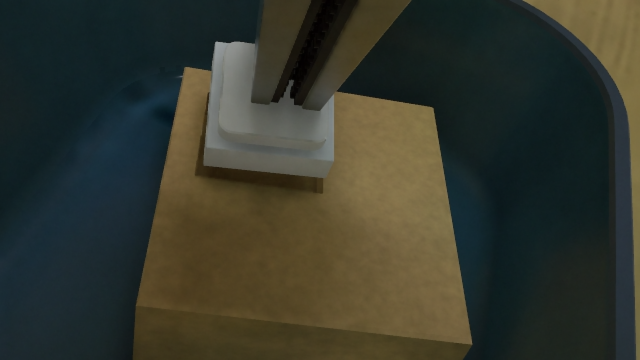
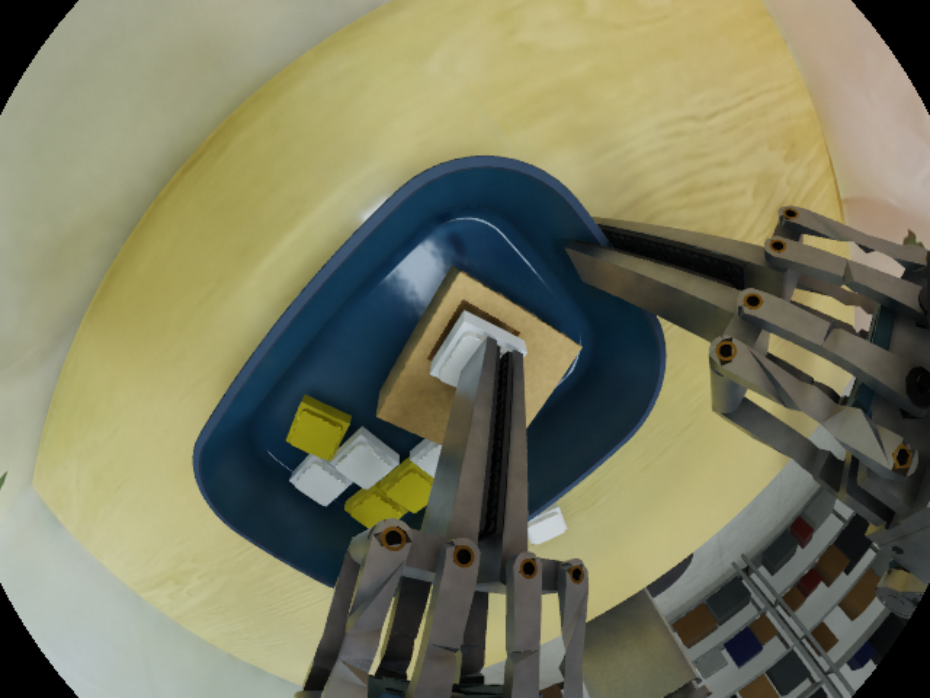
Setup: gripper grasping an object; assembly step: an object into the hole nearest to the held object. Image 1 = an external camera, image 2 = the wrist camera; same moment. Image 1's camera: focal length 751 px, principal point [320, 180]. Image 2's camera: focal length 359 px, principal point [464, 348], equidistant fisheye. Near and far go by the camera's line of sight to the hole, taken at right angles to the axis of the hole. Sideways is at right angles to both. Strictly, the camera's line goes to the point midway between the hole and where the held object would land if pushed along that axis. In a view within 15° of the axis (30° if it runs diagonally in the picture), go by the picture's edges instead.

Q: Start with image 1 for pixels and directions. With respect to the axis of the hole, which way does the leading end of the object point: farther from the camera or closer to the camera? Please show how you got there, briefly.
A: If it were straight, the object would be seen about 49° from end-on
It's seen about 32° from end-on
Its tail end leans 49 - 32 = 17° closer to the camera, so its leading end points farther from the camera
=> farther

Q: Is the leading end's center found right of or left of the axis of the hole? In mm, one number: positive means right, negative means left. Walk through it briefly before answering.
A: Leading end at [267, 119], hole at [262, 140]
Gap along the axis ≈ 7.8 mm
Pushed straight in, it lands at [263, 140]
Its miss has a component of 0.4 px right
Scale that way ≈ 3.74 px/mm
Offset = 0.4 / 3.74 = 0.1 mm
=> 0.1

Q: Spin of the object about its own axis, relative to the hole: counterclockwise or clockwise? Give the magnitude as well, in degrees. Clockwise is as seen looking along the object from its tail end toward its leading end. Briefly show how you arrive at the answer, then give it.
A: Across its leading end, its midline runs from [207, 112] to [326, 126]
Matched to the hole, that would run from [208, 109] to [326, 128]
So it's rolled about 3° counterclockwise
=> counterclockwise, 3 degrees

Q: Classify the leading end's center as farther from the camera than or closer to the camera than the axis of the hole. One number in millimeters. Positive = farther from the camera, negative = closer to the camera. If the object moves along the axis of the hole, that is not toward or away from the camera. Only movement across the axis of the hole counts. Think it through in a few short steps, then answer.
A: Image 1: leading end at [267, 119], hole at [262, 140]
Image 2: leading end at [477, 351], hole at [474, 345]
Let g be the gap along the axis, d the offset away from image 1's camera, and s the offset to the right in image 1
s ≈ 0.1 mm
In image 1 it looks 5.7 mm out along the axis: 0.74 g + 0.68 d = 5.7
In image 2 it looks 0.0 mm across the axis (right is positive): 0.89 d + 0.45 s = 0.0
Solving: g = 7.7 mm, d = -0.1 mm
=> -0.1
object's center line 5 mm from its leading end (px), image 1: [270, 109]
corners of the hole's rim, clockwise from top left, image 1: [207, 92], [322, 110], [323, 194], [194, 175]
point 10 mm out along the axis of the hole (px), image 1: [268, 112]
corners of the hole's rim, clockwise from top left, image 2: [462, 298], [520, 332], [484, 388], [426, 358]
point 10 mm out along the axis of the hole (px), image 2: [477, 352]
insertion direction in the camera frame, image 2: [-0.15, -0.33, 0.93]
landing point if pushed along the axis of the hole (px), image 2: [474, 345]
